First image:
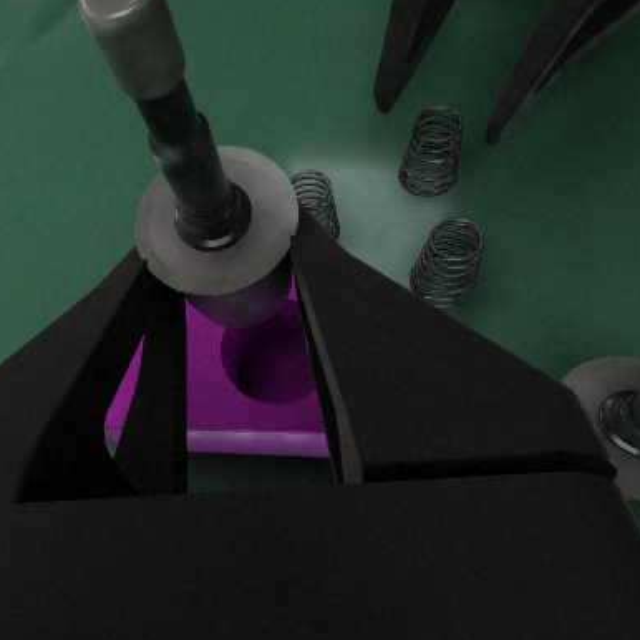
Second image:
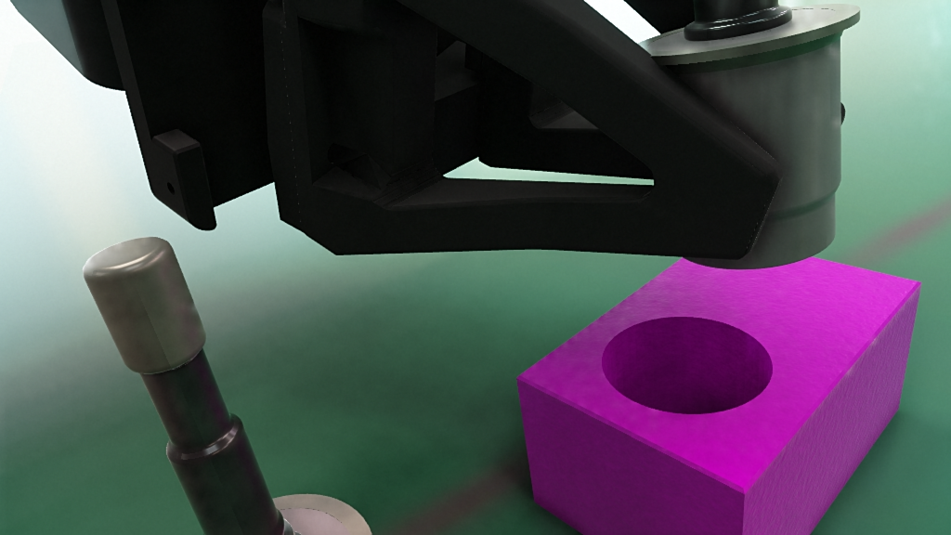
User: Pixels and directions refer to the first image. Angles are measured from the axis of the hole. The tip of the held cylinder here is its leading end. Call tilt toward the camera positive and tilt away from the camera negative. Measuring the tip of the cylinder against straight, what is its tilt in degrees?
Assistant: -6°
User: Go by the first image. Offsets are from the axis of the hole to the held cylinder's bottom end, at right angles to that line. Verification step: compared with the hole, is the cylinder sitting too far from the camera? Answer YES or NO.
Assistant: YES
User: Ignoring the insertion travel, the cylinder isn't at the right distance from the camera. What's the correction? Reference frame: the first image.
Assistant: Bring it closer to the camera.
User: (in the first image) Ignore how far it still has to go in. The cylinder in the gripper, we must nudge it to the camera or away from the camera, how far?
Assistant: To the camera, 10 mm.
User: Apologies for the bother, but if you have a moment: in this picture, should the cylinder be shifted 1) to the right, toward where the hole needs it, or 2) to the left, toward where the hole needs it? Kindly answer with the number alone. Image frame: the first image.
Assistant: 1
